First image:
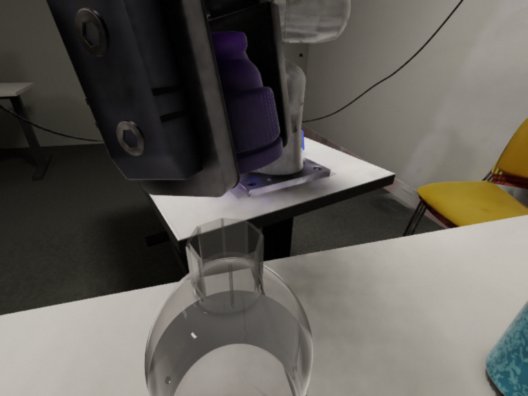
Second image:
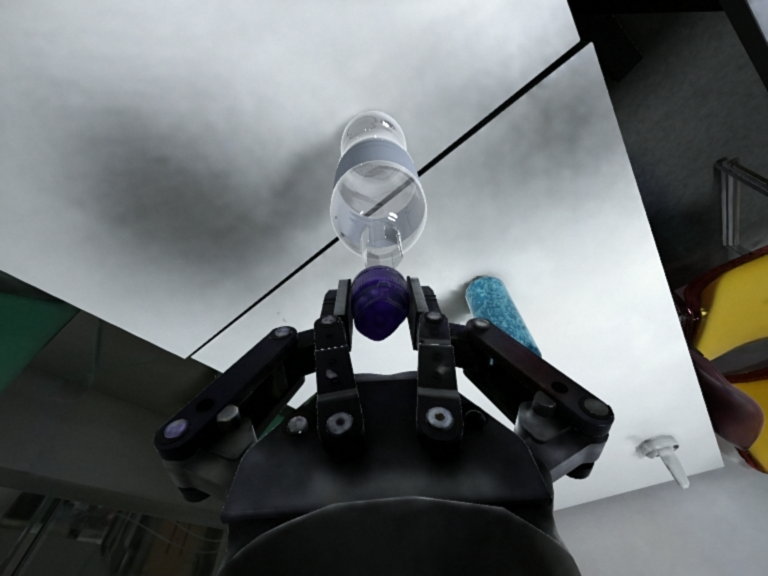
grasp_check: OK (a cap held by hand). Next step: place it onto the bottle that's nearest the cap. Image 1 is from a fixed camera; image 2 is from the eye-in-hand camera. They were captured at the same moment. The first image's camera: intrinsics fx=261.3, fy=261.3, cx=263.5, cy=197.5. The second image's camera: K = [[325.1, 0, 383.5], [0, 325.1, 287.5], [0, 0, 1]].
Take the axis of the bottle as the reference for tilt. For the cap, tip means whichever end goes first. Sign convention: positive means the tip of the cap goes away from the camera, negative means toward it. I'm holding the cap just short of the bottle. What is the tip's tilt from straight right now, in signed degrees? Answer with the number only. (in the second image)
11
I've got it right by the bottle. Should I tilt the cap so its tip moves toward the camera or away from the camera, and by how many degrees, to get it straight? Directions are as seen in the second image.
Tip toward the camera, 11°
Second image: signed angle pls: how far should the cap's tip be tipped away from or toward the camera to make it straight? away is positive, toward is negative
-11°
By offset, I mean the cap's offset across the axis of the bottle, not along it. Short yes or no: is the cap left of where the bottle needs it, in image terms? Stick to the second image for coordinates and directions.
Yes
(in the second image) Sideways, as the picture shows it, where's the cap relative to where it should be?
Too far left
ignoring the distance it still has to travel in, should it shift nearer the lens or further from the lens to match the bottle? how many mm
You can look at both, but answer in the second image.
nearer the lens, 3.1 mm
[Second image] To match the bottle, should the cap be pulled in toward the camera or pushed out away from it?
Pulled in
